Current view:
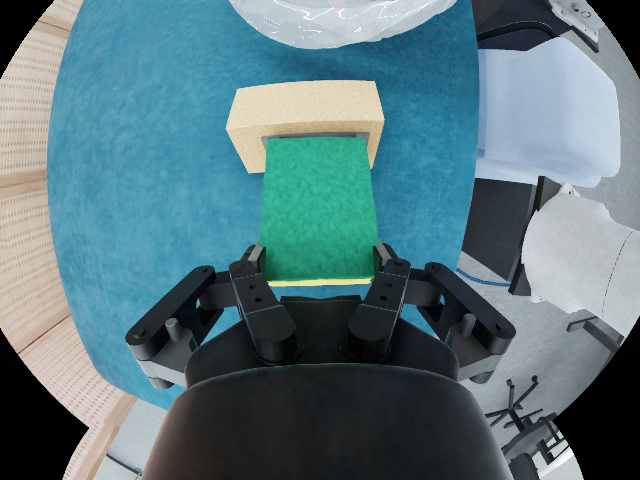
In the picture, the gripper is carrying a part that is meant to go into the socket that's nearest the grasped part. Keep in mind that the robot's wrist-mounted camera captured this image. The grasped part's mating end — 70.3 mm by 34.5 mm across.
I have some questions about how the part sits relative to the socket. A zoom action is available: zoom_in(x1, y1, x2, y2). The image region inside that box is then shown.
zoom_in(180, 80, 430, 330)
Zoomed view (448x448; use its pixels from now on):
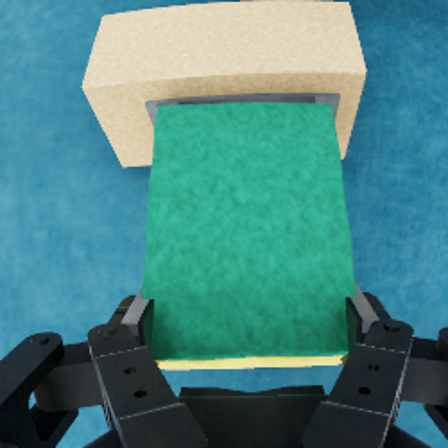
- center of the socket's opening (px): x=244, y=124
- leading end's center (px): x=244, y=125
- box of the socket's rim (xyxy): [155, 96, 329, 151]
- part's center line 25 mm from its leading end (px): x=245, y=174
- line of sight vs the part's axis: 51°
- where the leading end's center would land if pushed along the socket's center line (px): x=243, y=114
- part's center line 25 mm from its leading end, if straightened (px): x=244, y=174

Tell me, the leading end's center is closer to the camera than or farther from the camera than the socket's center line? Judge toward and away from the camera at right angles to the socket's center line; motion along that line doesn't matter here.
closer

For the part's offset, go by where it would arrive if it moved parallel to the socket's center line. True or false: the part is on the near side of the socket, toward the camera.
True

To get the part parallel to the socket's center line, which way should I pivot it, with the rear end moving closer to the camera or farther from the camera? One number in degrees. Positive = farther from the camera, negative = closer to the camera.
0

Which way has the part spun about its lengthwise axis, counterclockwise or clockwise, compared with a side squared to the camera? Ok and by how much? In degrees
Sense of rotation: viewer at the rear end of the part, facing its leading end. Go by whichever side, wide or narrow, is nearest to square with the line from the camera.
1° clockwise
